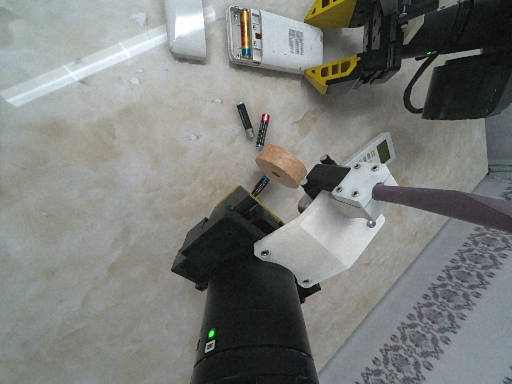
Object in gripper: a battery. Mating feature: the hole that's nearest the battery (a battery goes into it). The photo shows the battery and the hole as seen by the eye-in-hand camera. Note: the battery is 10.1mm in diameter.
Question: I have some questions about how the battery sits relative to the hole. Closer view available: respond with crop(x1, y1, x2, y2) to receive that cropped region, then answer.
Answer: crop(220, 140, 320, 240)
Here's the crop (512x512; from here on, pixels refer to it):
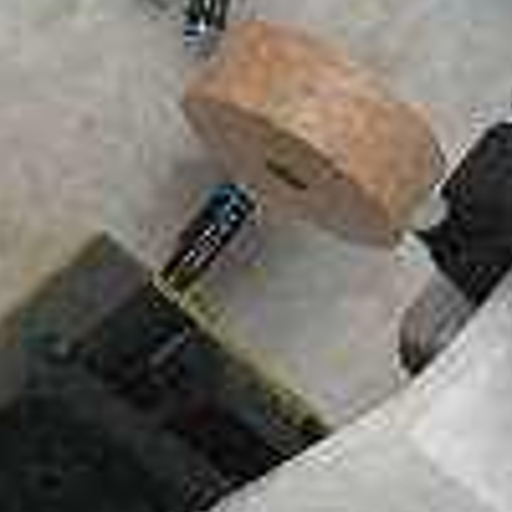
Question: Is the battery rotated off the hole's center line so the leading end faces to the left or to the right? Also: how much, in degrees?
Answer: right, 3°
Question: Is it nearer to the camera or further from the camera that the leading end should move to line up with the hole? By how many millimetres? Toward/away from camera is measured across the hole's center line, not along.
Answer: Hard to tell from this view: somewhere between 15.0 mm nearer and 3.0 mm further. I'd look again from closer, or from another side.
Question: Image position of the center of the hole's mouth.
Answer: [285, 175]
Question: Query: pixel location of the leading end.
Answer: [239, 193]
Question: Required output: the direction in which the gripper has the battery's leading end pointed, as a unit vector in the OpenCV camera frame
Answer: [0.61, -0.79, 0.13]
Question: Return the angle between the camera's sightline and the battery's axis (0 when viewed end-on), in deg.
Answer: 77°
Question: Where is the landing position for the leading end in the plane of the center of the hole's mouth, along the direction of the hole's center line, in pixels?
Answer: [257, 167]
